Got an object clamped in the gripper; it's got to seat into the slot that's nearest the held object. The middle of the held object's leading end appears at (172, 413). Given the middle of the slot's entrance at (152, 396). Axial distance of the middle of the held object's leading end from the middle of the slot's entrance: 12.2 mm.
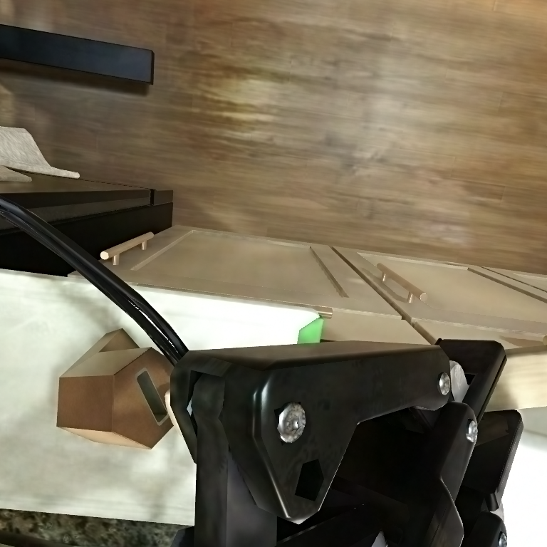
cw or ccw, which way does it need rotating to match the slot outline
ccw
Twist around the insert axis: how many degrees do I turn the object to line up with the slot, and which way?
4°, counterclockwise
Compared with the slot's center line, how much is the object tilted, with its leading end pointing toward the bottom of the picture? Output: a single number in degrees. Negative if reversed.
+6
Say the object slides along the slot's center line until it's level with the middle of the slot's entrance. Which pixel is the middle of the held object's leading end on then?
(156, 413)
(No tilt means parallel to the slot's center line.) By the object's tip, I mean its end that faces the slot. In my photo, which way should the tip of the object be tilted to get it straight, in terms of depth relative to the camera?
Away from the camera
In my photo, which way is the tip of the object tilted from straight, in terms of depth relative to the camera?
Toward the camera
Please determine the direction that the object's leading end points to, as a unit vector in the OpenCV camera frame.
[-0.90, 0.23, 0.38]
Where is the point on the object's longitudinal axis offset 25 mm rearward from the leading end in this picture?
(212, 409)
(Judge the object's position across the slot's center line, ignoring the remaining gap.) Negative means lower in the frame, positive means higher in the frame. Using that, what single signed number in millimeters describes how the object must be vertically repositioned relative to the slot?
+8.0 mm
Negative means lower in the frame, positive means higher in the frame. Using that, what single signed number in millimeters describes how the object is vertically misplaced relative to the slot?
-8.0 mm
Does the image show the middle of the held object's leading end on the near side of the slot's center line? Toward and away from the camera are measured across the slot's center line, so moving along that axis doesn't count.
no
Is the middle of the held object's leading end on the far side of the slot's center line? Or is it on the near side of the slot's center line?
far side
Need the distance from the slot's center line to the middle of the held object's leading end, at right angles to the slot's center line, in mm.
9.0
